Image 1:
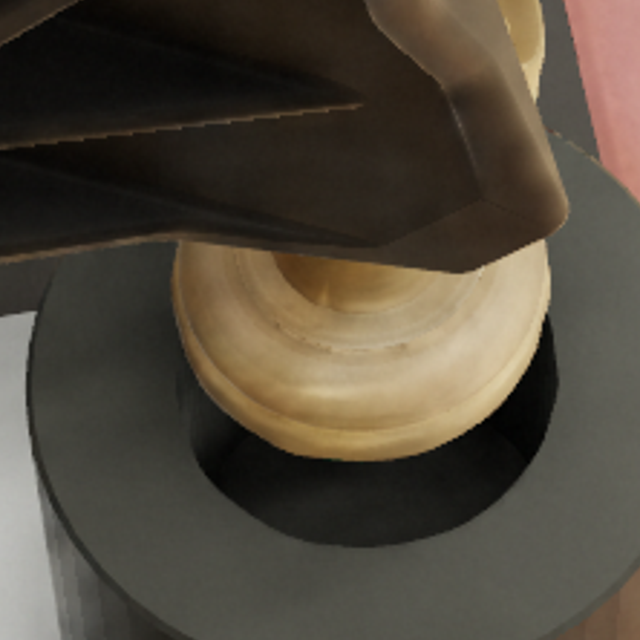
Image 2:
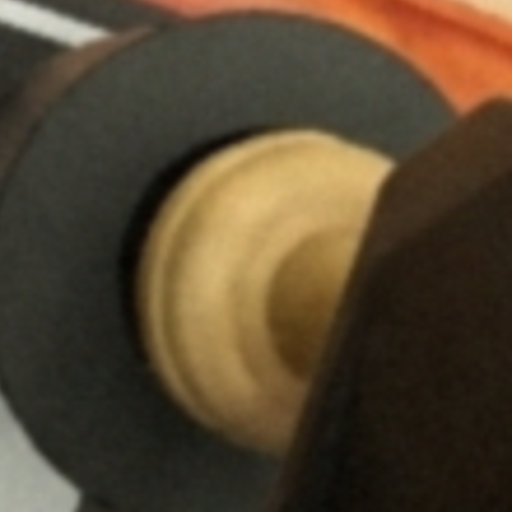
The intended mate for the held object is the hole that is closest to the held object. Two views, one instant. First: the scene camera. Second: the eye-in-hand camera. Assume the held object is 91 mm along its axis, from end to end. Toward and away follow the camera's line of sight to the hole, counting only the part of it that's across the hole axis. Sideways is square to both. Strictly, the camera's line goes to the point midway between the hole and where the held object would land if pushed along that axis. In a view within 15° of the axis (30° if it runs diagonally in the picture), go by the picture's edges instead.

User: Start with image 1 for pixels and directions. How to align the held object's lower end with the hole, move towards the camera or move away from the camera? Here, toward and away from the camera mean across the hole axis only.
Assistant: Towards
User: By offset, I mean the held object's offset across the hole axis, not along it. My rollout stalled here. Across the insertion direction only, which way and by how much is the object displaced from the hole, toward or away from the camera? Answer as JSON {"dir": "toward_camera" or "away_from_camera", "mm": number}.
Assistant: {"dir": "away_from_camera", "mm": 1.6}
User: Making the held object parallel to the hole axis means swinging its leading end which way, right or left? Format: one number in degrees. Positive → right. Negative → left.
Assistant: 1
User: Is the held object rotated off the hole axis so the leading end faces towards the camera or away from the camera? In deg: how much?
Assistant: 5 degrees away
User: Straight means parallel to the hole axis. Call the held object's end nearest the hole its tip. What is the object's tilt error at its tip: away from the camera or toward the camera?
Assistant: The tip is off by 5° away from the camera.
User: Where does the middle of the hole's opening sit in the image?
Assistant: (366, 374)
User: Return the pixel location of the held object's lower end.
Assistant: (360, 292)
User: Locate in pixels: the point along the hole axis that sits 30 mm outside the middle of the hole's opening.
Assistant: (360, 197)
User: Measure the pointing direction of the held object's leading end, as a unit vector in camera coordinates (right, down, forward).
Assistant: [0.00, 0.39, 0.92]
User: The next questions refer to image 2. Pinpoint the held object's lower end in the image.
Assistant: (288, 288)
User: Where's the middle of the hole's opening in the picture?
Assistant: (269, 278)
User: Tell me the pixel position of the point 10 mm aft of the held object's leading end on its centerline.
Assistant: (330, 304)
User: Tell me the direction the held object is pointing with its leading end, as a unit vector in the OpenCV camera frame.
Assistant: [-0.54, -0.08, 0.84]
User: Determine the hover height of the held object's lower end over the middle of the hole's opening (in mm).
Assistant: 11.4
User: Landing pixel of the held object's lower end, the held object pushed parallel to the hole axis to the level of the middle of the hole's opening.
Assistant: (255, 275)
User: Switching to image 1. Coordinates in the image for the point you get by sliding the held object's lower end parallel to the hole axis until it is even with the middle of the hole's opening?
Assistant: (362, 357)
